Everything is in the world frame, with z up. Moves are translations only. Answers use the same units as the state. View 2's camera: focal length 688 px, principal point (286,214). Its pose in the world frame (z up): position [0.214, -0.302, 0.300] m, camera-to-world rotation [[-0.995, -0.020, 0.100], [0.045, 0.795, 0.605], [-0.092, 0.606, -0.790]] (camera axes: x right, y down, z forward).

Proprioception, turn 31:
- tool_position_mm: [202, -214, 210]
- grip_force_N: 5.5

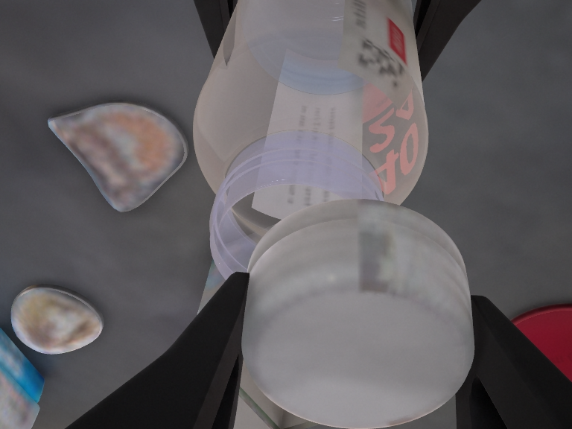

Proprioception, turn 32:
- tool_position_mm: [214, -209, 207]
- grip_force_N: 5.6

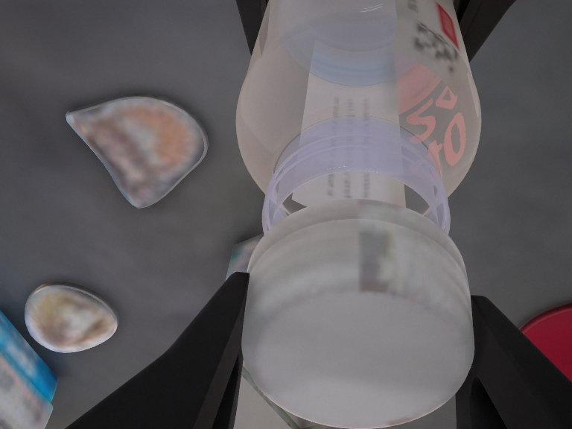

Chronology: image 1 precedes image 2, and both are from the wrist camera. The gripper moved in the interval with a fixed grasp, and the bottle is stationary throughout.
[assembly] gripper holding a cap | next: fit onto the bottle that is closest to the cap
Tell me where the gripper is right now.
[214, -209, 207]
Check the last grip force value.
5.6 N
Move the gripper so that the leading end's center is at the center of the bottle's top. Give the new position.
[214, -216, 204]
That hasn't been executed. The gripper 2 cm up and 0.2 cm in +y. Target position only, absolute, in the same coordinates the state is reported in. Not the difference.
[214, -207, 227]
